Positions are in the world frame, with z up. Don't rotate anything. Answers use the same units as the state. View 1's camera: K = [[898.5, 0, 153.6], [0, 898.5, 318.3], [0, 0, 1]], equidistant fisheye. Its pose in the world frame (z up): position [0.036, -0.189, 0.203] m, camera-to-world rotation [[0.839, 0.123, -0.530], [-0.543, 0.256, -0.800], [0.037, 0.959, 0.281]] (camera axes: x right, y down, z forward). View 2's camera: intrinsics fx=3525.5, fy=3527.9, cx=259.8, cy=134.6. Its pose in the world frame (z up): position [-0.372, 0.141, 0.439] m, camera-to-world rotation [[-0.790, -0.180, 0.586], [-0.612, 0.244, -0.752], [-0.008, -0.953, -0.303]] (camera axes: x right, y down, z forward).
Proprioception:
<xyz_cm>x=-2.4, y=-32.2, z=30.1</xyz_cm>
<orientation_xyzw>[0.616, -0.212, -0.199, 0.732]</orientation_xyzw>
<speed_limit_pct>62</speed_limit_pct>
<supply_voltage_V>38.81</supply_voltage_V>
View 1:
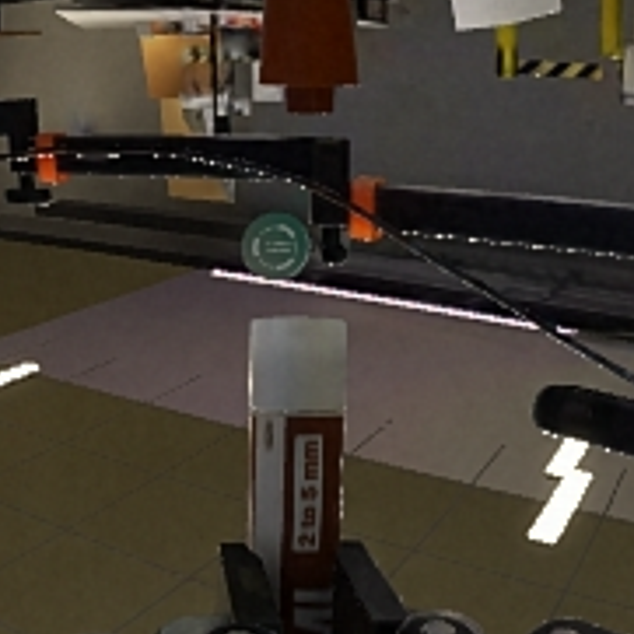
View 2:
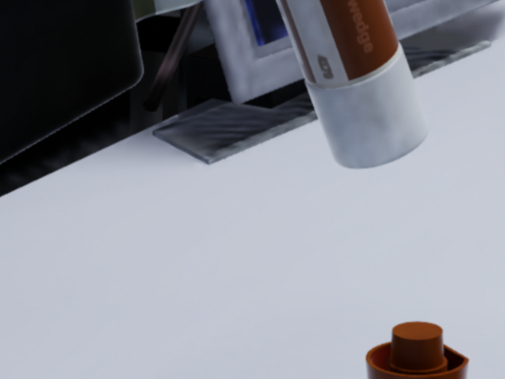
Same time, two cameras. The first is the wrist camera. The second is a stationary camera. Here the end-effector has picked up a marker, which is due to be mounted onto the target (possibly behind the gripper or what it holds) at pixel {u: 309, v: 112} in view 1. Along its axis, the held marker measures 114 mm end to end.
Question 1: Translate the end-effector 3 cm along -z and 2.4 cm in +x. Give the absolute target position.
x=0.0, y=-32.2, z=27.1
